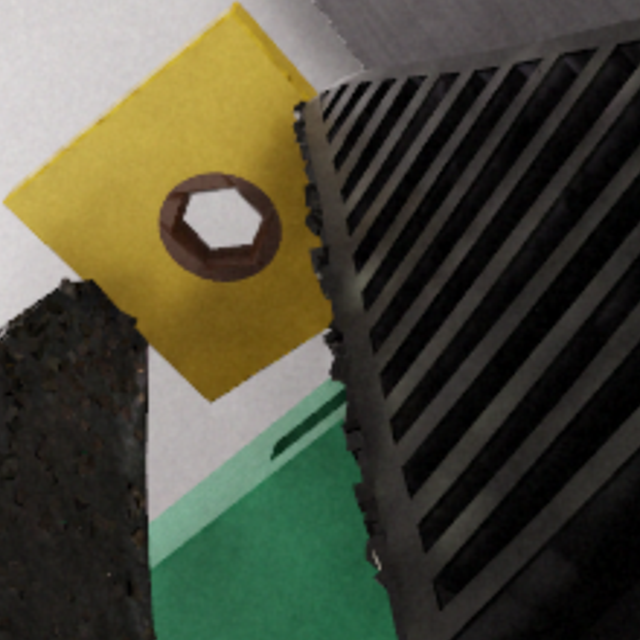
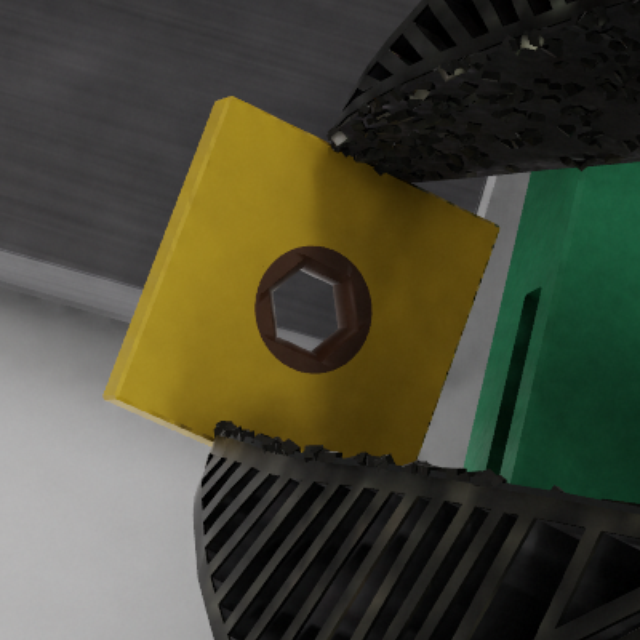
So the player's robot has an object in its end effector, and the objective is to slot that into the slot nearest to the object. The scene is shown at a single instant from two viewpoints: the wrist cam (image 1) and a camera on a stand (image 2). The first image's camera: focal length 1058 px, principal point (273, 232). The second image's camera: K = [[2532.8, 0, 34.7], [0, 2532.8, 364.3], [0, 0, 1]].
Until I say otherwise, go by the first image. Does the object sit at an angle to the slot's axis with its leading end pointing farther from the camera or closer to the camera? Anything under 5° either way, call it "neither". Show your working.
If it were straight, the object would be seen about 77° from end-on
It's seen about 67° from end-on
Its back end leans 77 - 67 = 10° closer to the camera, so its leading end points farther from the camera
So: Farther
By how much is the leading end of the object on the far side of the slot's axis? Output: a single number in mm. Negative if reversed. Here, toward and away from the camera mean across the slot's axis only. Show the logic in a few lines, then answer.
The first image: leading end at (322, 324), slot at (372, 372)
The second image: leading end at (440, 373), slot at (500, 437)
Let g be the gap along the axis, d the offset away from the first image's camera, and s the offset to the right in the first image
s ≈ -0.2 mm
In the first image it looks 6.5 mm out along the axis: 0.96 g + 0.29 d = 6.5
In the second image it looks -3.8 mm across the axis (down is positive): 0.58 d - 0.82 s = -3.8
Solving: g = 8.8 mm, d = -6.8 mm
So: -6.8
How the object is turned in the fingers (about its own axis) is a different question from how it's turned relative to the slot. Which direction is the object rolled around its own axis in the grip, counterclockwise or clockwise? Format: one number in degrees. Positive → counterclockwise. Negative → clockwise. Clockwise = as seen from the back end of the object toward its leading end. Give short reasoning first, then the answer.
Across its leading end, its midline runs from (212, 395) to (443, 244)
Square in the fingers, that would run from (212, 397) to (443, 242)
So it's rolled about 1° clockwise
So: -1
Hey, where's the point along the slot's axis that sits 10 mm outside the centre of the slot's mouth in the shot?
(304, 303)
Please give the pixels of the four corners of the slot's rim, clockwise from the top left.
(274, 443), (481, 278), (483, 293), (269, 462)
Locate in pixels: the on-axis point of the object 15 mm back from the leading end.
(215, 211)
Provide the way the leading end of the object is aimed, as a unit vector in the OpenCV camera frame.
[0.65, 0.69, 0.31]
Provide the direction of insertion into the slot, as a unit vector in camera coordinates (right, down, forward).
[0.69, 0.71, 0.13]
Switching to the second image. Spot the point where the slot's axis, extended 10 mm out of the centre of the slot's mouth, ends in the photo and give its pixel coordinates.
(398, 405)
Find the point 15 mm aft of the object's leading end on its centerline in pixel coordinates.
(295, 306)
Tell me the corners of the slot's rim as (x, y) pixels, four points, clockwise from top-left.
(525, 295), (542, 285), (474, 586), (458, 590)
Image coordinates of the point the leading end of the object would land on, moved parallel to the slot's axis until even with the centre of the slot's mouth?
(533, 402)
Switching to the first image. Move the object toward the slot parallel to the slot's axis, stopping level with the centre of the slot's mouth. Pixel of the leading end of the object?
(385, 389)
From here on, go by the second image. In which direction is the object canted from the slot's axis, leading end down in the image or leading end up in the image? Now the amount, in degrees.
7° down
